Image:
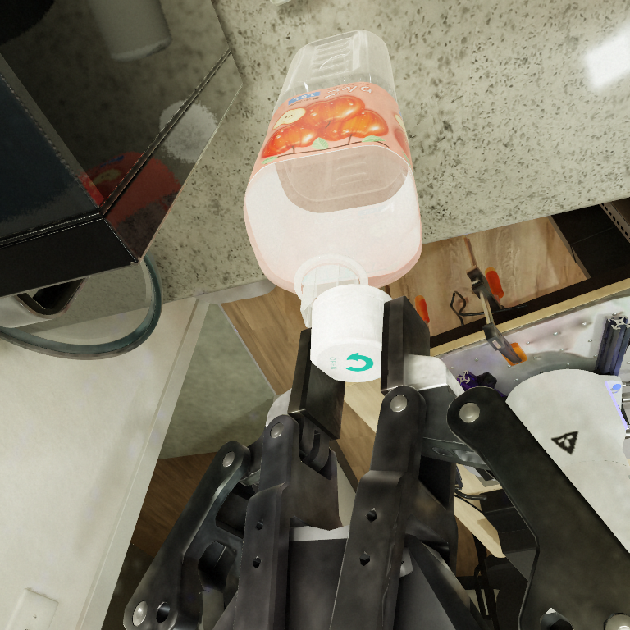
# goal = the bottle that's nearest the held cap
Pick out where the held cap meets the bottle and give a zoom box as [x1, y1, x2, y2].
[280, 210, 480, 410]
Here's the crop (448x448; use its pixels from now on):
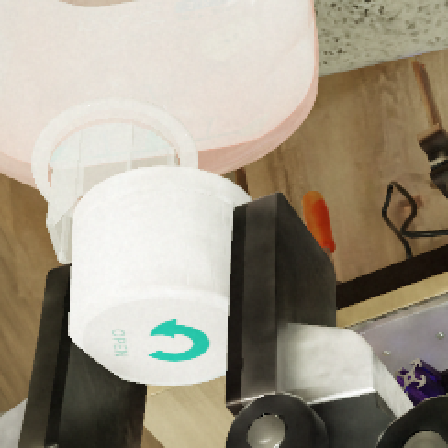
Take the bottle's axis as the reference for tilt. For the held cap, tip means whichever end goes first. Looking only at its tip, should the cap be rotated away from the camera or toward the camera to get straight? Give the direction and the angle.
Away from the camera, 10°
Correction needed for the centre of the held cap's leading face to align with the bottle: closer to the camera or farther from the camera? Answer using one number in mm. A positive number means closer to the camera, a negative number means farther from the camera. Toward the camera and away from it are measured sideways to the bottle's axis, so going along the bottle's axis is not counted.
-10.7
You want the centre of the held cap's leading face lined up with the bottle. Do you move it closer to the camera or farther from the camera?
farther
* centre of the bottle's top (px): (116, 235)
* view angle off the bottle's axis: 43°
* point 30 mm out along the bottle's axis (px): (110, 365)
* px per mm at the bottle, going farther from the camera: 4.0
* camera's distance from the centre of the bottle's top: 18.1 cm
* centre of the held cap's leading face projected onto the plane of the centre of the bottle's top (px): (164, 191)
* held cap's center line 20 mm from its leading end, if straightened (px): (165, 312)
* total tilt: 10°
